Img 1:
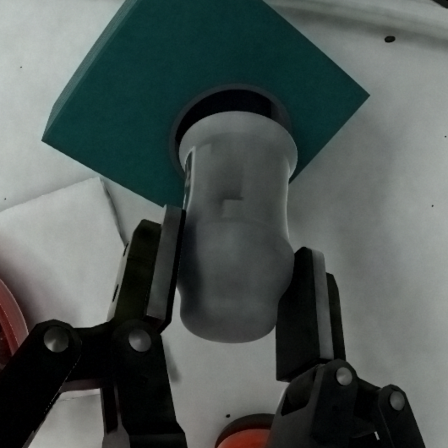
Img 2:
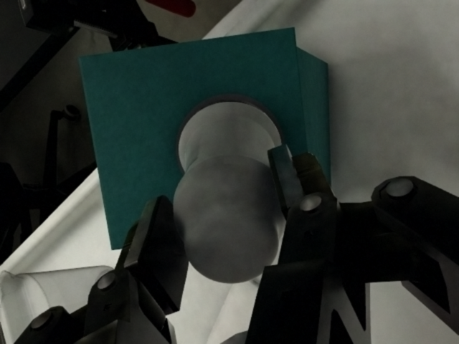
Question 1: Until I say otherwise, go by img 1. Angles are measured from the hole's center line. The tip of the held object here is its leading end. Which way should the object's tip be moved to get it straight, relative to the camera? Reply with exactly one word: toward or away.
away

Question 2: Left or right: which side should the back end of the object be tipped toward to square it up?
Right

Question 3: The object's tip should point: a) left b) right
a
